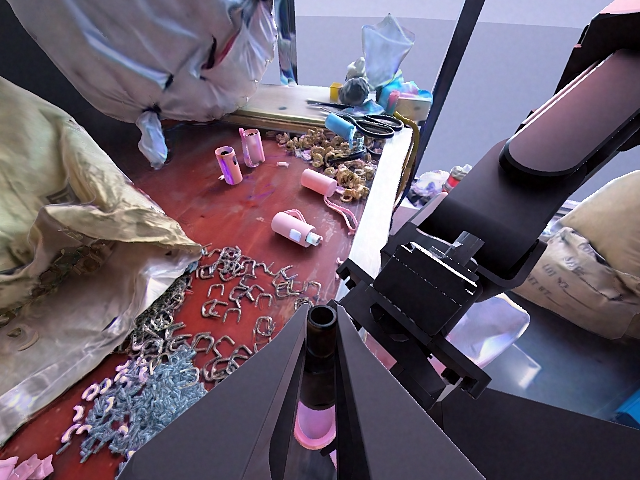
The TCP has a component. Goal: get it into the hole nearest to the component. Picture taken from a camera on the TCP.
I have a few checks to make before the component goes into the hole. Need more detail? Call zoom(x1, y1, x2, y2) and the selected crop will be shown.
zoom(210, 290, 400, 480)
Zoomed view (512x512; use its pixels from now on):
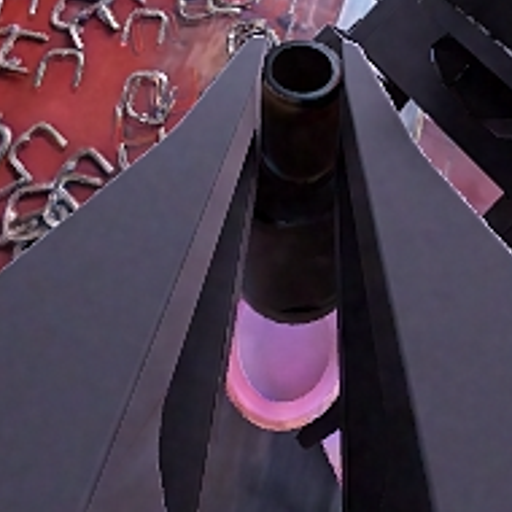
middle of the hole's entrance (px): (283, 335)
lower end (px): (293, 251)
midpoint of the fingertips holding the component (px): (302, 65)
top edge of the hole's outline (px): (284, 261)
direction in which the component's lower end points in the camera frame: [-0.03, 0.88, 0.47]
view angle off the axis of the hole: 1 degree
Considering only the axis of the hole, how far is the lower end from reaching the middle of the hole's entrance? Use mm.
Hard to tell when looking along the axis: probably 12 to 30 mm. A side view would help.
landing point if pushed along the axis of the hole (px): (293, 265)
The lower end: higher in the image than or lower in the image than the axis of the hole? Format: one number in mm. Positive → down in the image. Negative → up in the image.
-13
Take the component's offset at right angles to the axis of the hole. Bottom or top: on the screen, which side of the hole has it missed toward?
top
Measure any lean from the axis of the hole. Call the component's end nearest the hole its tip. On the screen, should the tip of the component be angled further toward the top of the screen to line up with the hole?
Yes
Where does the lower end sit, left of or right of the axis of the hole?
right
